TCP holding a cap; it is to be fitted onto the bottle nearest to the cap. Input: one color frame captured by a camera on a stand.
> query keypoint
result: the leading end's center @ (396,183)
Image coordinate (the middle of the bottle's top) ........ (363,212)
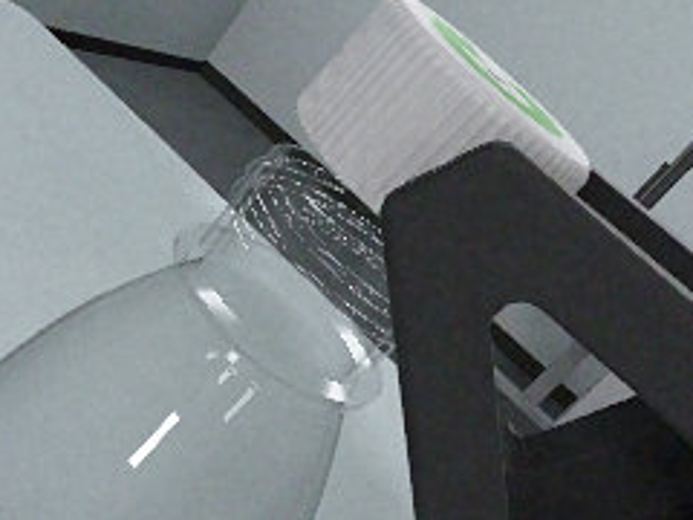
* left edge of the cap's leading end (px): (301,96)
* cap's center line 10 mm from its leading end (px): (453,122)
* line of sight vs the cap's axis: 76.0°
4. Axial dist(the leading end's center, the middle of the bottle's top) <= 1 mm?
no
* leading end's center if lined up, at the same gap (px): (390,180)
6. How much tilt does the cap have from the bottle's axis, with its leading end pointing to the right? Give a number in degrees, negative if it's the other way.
-2.8
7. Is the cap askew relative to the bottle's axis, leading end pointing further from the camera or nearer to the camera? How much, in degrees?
further, 3.9°
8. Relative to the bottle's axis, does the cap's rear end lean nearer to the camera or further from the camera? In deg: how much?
nearer, 3.9°
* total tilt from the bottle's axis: 4.8°
